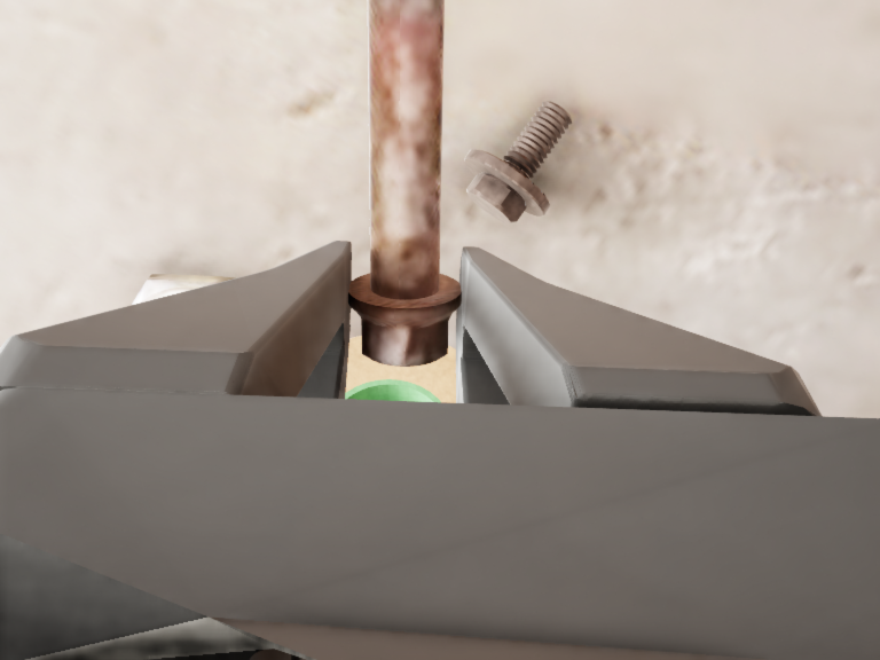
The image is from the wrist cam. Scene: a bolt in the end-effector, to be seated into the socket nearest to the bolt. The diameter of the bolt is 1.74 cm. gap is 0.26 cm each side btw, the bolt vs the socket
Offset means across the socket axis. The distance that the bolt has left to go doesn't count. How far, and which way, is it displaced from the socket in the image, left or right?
3 mm right
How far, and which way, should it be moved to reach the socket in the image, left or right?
3 mm left
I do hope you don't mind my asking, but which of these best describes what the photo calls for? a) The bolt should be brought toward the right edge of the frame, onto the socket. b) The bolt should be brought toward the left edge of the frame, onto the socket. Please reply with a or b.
b
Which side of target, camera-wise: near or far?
Near.
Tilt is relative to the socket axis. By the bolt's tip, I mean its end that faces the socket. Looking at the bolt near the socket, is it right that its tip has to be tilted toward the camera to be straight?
No
